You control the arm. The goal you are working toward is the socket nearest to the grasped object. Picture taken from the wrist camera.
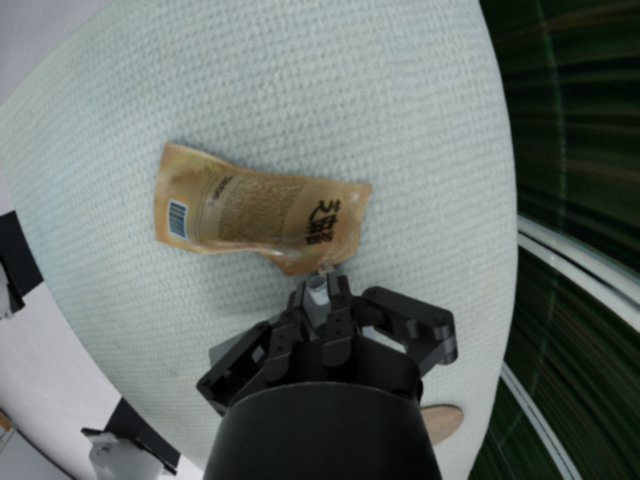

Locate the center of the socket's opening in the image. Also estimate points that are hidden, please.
(324, 329)
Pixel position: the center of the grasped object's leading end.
(324, 298)
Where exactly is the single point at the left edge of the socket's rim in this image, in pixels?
(314, 333)
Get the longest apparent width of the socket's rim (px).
22 px
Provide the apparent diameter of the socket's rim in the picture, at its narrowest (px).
13 px
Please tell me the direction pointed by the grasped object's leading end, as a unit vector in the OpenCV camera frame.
[0.35, 0.83, 0.44]
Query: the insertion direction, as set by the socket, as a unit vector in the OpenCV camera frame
[0.33, 0.88, 0.35]
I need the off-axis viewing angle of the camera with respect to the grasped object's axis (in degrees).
52°
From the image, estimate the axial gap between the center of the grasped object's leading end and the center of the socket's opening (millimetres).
26.9 mm
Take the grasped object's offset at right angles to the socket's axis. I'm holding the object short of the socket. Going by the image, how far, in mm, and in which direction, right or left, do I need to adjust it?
9.2 mm, left
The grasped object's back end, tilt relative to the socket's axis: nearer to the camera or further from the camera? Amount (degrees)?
Nearer, 6°
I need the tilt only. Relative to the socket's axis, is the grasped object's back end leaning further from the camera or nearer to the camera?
Nearer
